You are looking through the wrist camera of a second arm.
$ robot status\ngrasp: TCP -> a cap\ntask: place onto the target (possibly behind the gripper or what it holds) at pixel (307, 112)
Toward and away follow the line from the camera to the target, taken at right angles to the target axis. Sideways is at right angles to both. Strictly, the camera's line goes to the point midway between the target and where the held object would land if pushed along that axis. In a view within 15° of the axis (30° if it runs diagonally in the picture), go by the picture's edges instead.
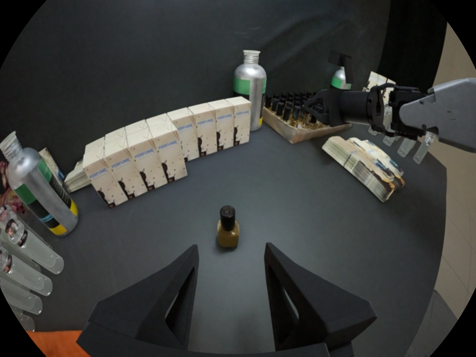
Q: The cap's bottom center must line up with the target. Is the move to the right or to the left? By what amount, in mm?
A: Hard to tell from this view: somewhere between 4.0 mm left and 6.0 mm right. A closer look or another angle would help.
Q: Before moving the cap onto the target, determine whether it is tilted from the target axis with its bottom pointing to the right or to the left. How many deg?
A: Unclear from this view: probably between 29 degrees left and 8 degrees right. I'd look again from closer, or from another side.
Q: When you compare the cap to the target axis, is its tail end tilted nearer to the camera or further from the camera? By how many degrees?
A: Hard to tell from this view: probably between 12 degrees nearer and 24 degrees further. I'd look again from closer, or from another side.
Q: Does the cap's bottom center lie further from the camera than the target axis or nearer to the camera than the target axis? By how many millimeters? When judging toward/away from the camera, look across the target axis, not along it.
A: Unclear from this view: probably between 12.0 mm nearer and 14.0 mm further. A closer look or another angle would help.
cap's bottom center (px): (306, 111)
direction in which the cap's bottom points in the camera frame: [-0.10, 0.60, 0.79]
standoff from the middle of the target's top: 3.5 mm
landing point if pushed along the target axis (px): (306, 112)
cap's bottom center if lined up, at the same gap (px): (307, 111)
